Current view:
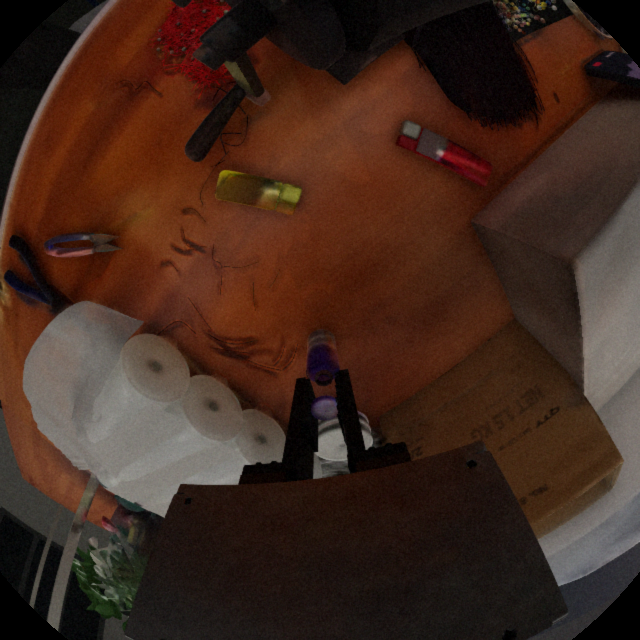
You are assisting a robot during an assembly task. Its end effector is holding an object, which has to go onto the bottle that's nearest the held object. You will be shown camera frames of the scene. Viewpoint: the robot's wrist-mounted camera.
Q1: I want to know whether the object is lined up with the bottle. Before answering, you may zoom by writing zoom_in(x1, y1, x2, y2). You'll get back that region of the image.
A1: zoom_in(270, 330, 370, 430)
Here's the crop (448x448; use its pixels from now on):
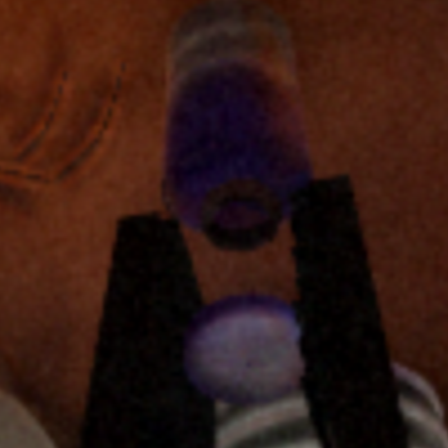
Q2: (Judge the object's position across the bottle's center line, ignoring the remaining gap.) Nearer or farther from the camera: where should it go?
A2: farther
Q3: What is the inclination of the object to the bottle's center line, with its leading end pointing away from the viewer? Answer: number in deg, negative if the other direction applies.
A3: 13
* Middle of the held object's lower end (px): (247, 335)
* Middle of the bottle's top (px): (240, 224)
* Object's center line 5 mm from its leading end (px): (247, 356)
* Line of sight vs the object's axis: 37°
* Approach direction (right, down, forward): [-0.04, -0.53, 0.85]
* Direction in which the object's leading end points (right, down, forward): [0.01, -0.33, 0.94]
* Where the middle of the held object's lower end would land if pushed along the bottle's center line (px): (236, 195)
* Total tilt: 13°
